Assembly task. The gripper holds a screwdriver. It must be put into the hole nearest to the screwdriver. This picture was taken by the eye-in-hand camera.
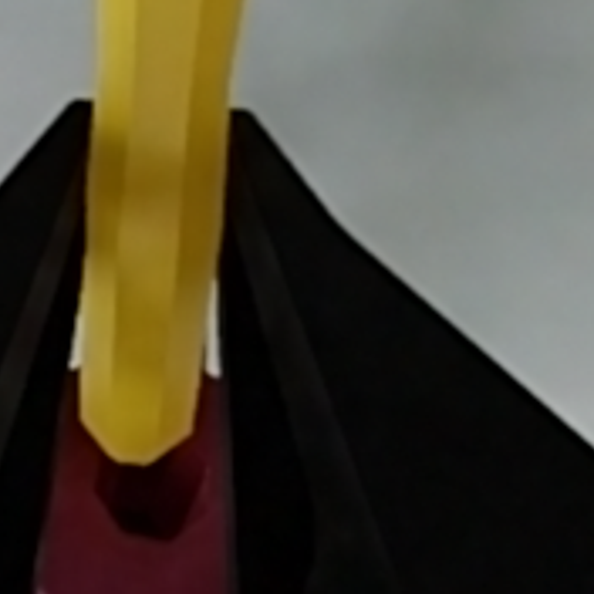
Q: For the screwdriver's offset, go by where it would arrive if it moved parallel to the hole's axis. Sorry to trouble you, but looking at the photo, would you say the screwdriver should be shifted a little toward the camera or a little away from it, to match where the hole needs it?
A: toward

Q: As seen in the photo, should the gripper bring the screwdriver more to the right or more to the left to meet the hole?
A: It should bring it more to the right.

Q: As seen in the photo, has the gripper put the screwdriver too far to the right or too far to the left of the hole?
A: It has put it too far to the left.

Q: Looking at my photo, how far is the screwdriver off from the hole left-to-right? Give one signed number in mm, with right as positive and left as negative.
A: -5.5 mm

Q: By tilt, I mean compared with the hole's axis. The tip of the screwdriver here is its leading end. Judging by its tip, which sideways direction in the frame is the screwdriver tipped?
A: Right
